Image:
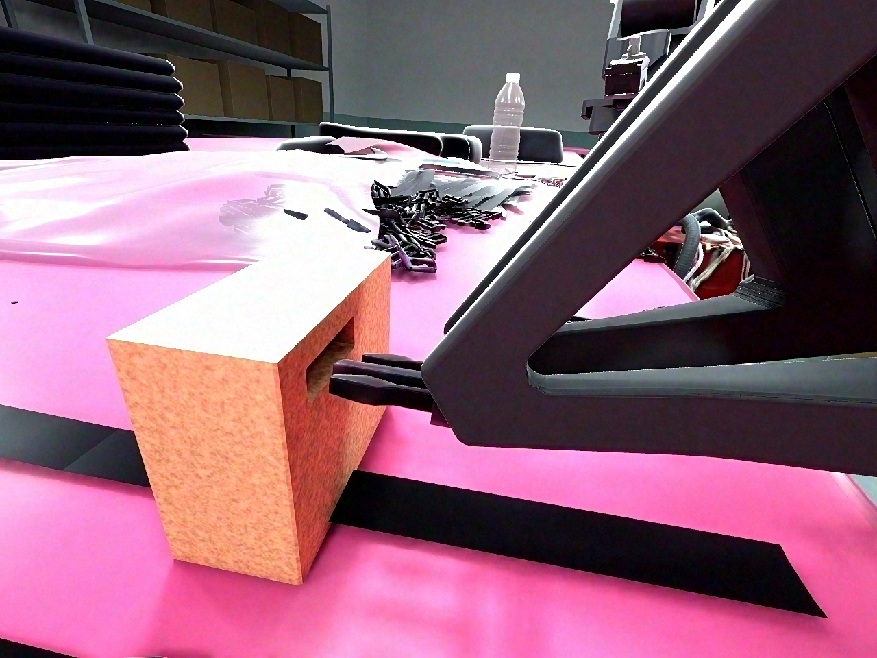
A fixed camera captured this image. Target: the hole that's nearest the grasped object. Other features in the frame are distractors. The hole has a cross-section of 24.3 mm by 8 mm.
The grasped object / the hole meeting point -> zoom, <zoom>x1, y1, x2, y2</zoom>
<zoom>240, 260, 490, 510</zoom>
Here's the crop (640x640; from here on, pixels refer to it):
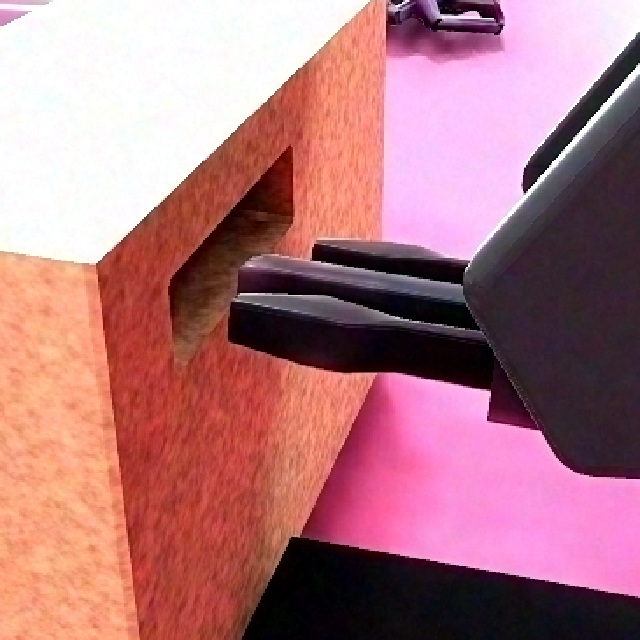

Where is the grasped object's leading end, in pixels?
[245, 279]

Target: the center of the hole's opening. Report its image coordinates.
[240, 247]

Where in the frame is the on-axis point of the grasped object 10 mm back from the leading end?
[377, 300]

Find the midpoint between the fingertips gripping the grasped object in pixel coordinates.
[539, 300]

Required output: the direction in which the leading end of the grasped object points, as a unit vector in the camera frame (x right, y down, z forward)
[-0.98, -0.15, 0.12]

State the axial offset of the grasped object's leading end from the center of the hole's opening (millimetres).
3

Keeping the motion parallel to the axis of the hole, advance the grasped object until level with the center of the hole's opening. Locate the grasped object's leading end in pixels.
[207, 273]

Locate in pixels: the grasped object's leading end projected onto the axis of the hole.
[275, 252]

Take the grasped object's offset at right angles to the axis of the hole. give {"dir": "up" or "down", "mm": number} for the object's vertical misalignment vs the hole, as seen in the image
{"dir": "down", "mm": 2}

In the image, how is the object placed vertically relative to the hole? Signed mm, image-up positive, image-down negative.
-2 mm

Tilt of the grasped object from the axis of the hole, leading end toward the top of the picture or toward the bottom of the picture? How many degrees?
1 deg up

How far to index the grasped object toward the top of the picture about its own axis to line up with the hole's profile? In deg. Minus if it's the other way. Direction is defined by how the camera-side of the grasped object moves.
-15

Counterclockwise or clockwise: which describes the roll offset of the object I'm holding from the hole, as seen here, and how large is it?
Clockwise, 15°.

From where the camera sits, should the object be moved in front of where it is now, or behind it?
behind
